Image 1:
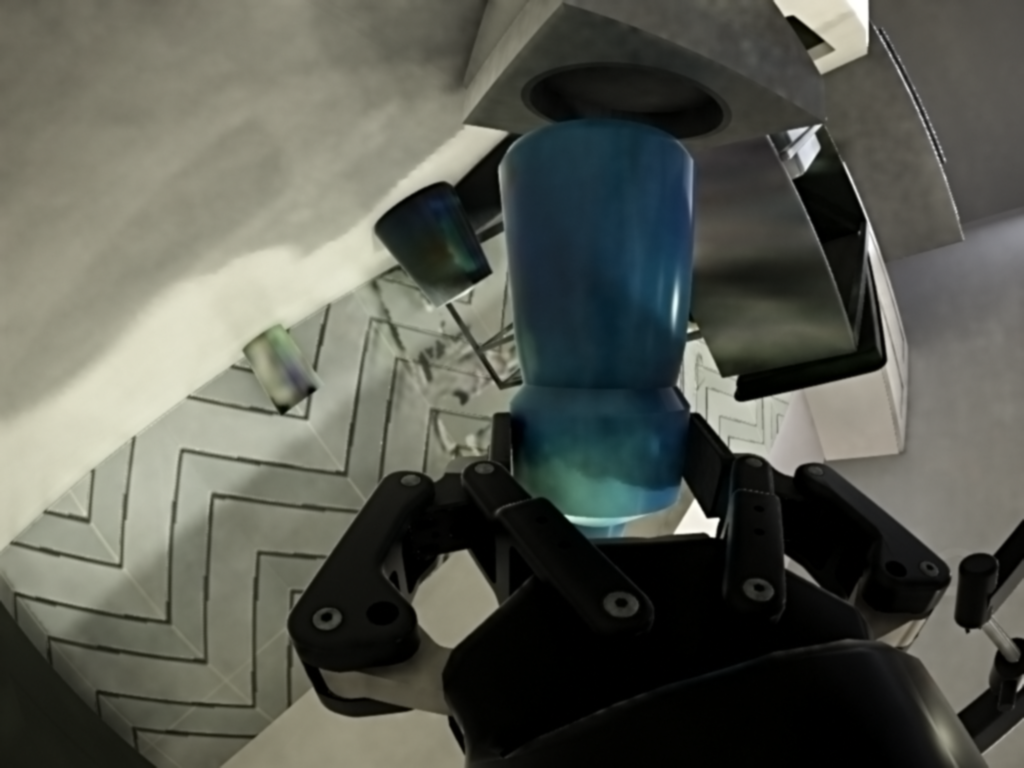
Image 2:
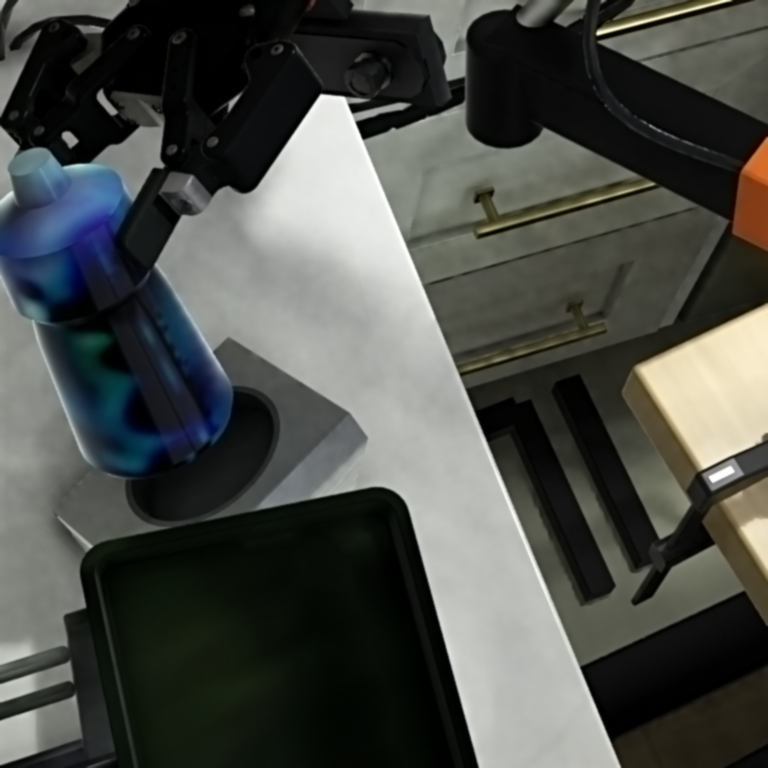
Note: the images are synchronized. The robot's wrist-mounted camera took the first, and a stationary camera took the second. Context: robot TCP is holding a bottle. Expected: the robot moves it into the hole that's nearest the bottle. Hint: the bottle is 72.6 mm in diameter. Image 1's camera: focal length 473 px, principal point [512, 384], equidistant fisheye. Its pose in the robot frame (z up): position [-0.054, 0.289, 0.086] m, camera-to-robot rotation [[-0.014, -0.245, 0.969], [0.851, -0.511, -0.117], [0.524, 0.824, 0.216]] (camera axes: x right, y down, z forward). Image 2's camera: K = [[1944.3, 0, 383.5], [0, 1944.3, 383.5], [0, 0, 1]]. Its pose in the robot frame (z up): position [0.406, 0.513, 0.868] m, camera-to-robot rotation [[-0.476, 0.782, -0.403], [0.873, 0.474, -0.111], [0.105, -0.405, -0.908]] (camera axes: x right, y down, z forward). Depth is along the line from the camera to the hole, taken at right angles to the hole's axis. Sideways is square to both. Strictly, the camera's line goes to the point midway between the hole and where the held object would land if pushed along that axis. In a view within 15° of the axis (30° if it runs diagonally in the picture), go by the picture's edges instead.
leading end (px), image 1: [597, 159]
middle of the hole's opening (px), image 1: [626, 109]
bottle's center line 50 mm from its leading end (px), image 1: [600, 290]
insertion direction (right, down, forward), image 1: [0.10, -0.97, -0.22]
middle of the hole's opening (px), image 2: [201, 454]
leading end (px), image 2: [160, 425]
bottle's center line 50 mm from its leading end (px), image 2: [118, 341]
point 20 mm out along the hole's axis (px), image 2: [179, 427]
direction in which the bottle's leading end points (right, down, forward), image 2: [0.28, 0.73, 0.63]
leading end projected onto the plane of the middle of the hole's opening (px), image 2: [185, 455]
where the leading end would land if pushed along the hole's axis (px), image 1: [601, 106]
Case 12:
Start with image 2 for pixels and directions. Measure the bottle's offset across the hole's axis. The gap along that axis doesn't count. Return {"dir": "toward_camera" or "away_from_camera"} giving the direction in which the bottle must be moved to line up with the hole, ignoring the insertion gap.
{"dir": "toward_camera"}
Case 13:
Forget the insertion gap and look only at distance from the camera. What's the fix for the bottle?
Move it toward the camera.
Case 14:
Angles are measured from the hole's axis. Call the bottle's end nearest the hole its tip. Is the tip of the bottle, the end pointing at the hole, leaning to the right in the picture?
No
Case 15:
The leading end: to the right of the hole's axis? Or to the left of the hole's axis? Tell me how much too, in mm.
left, 5.8 mm
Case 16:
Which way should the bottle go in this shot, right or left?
It should go right.
